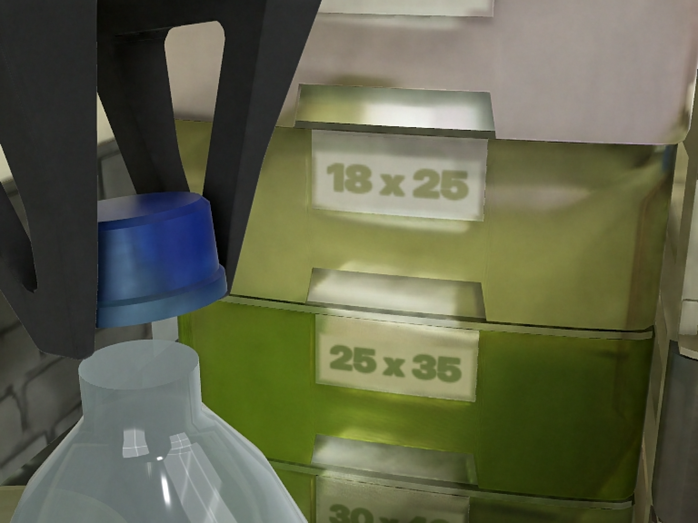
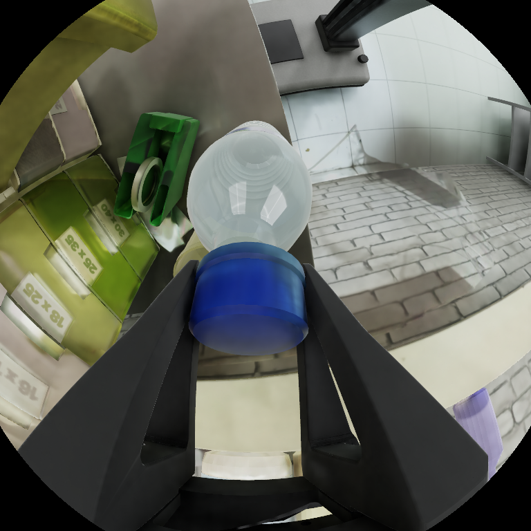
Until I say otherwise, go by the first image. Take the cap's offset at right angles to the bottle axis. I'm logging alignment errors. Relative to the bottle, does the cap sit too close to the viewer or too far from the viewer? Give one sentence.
It sits too close to the viewer.
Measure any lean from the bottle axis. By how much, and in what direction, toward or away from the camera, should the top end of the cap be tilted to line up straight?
6° toward the camera
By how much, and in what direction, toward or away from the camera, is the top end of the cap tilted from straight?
6° away from the camera
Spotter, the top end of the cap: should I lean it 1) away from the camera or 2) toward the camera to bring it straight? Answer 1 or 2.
2
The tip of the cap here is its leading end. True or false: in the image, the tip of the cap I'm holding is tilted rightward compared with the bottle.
True
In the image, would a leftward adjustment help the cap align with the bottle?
Yes
